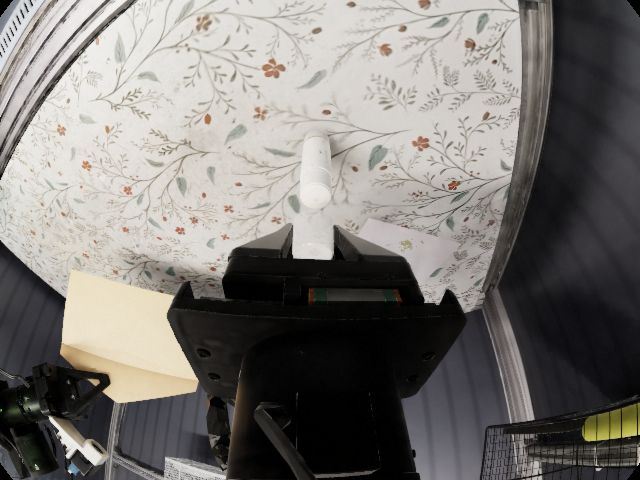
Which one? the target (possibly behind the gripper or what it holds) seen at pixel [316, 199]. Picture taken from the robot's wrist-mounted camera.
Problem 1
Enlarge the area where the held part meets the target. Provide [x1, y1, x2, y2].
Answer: [260, 170, 360, 270]
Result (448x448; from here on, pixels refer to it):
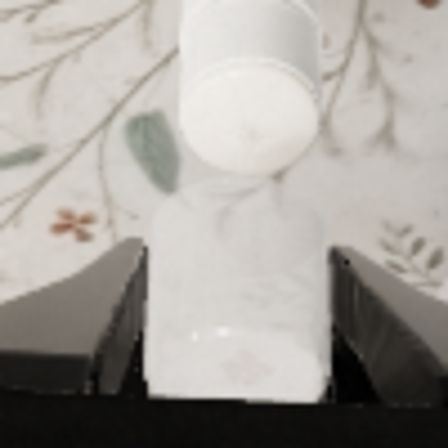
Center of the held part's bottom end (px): (239, 231)
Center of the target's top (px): (251, 131)
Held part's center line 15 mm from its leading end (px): (237, 318)
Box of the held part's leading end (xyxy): [150, 175, 327, 280]
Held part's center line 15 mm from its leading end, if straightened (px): (238, 307)
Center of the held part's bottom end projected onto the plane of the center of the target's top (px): (241, 133)
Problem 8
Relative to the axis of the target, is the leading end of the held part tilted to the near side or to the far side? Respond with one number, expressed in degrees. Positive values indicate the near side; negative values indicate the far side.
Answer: 10
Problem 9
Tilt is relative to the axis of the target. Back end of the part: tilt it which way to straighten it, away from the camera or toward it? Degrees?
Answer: Toward the camera, 10°
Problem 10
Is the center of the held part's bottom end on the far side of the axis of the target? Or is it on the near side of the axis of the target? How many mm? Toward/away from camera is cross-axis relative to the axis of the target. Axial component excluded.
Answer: Far side, 0.6 mm
